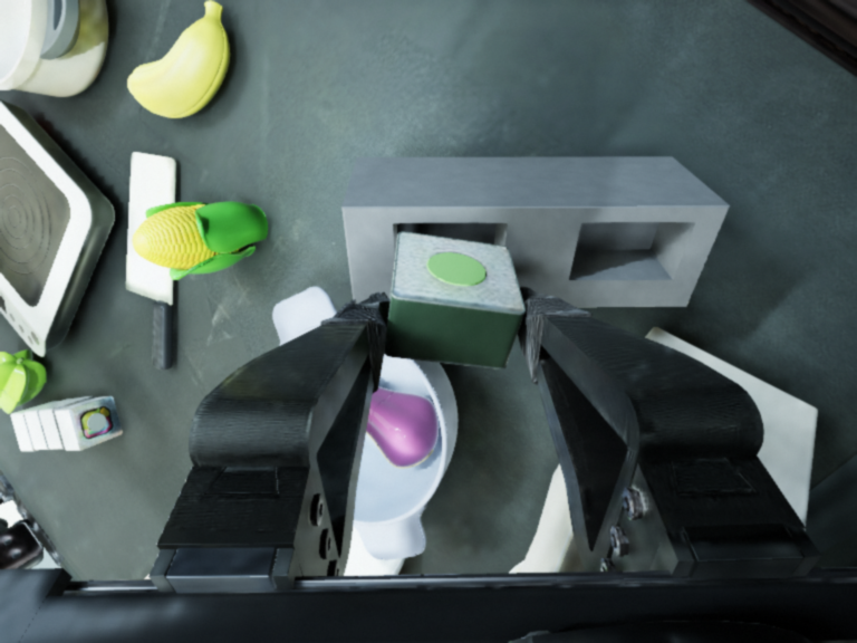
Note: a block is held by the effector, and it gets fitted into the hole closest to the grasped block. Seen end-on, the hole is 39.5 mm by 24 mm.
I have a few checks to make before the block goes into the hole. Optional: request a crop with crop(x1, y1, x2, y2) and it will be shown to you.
crop(370, 160, 560, 350)
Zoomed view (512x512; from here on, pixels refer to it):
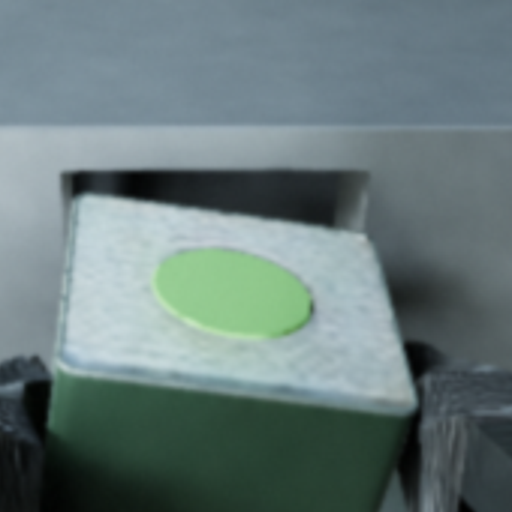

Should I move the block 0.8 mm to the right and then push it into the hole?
No. Roll the block 9° anticlockwise, as seen from its rear end. Then make that move, and guide it straight in.

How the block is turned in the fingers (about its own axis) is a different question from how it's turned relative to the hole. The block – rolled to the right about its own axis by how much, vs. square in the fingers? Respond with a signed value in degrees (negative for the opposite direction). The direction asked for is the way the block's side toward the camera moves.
9

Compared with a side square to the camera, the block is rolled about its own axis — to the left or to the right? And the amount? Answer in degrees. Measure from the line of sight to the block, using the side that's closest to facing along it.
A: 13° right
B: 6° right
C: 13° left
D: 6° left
A

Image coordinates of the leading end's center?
(209, 285)

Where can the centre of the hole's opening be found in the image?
(212, 251)

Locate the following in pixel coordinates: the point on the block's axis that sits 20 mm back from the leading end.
(215, 374)

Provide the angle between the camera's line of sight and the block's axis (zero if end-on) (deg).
31

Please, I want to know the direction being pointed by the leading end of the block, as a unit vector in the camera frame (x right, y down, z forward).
[0.00, -0.61, 0.79]

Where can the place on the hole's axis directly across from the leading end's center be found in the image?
(215, 282)

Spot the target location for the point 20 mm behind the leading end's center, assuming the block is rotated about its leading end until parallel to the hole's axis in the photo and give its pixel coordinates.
(217, 376)

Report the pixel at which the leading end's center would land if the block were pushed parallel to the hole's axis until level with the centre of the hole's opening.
(207, 253)

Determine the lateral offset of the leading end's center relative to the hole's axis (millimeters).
0.8
